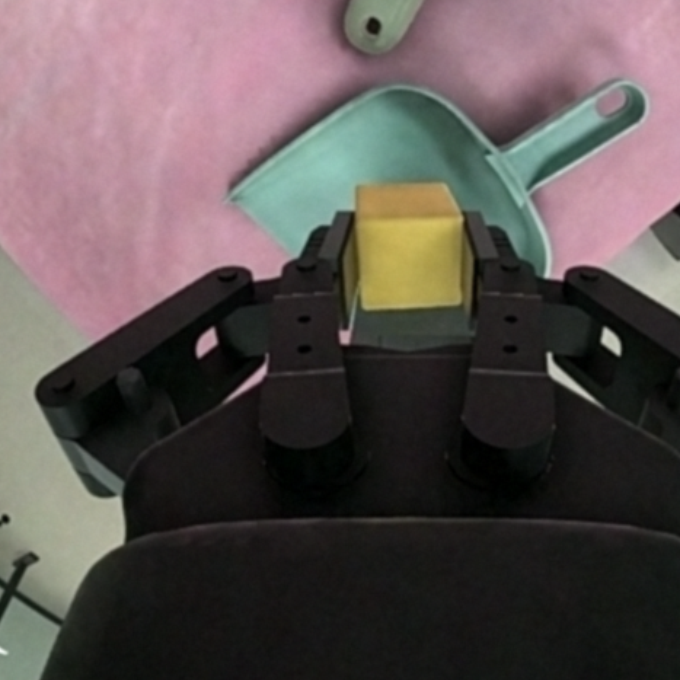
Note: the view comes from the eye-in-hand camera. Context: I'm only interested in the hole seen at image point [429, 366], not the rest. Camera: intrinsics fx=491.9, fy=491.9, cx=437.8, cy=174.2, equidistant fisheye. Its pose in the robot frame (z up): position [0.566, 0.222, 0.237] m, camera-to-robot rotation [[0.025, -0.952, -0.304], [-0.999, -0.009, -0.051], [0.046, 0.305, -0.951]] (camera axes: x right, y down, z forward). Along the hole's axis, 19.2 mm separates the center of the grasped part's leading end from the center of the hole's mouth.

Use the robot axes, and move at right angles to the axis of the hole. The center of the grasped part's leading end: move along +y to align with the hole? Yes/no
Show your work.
Move right ≈ 7.5 mm, along [0.00, -1.00, 0.01]
Move to the far side ≈ -21.0 mm, along [0.00, -0.01, -1.00]
y: 7.5 × -1.0 + -21.0 × -0.01 = -7.3 mm
Final answer: no
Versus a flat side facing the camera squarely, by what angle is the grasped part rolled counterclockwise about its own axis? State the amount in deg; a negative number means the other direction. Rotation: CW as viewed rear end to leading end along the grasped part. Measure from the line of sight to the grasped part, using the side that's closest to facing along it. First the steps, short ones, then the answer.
Across its leading end, its midline runs from [360, 286] to [452, 281]
Square to the camera, that would run from [360, 284] to [453, 283]
So it's rolled about 5° counterclockwise
Final answer: +5
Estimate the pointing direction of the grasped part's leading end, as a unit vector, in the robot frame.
[-1.00, -0.01, 0.00]
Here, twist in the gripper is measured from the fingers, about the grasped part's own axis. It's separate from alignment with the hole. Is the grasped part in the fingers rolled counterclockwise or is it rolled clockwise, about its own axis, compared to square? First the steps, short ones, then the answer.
Across its leading end, its midline runs from [360, 286] to [452, 281]
Square in the fingers, that would run from [360, 283] to [453, 283]
So it's rolled about 6° counterclockwise
Final answer: counterclockwise
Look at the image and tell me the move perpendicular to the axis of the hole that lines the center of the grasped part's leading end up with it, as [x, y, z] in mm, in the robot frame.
[0.0, -7.2, 21.1]
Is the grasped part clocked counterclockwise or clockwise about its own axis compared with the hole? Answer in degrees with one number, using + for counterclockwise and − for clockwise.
+6
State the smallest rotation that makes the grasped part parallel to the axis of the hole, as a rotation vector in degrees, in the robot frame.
[0, 0, 0]
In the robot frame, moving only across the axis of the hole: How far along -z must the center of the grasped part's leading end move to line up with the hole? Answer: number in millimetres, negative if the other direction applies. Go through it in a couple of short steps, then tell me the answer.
Move right ≈ 7.5 mm, along [0.00, -1.00, 0.01]
Move to the far side ≈ -21.0 mm, along [0.00, -0.01, -1.00]
z: 7.5 × 0.01 + -21.0 × -1.0 = 21.1 mm
Final answer: -21.1
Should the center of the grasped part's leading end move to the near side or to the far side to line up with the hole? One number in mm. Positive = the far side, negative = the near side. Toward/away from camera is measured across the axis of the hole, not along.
-21.0
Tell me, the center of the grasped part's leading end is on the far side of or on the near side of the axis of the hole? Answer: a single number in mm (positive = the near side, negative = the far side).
-21.0
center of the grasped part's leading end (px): [407, 284]
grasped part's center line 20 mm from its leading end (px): [406, 231]
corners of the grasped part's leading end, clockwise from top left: [360, 263], [444, 259], [462, 306], [361, 312]
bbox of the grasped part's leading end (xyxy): [360, 259, 462, 312]
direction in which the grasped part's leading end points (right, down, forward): [-0.02, 0.95, 0.30]
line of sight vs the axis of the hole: 50°
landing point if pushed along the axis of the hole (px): [407, 329]
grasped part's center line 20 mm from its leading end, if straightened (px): [407, 231]
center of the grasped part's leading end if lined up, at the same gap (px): [429, 318]
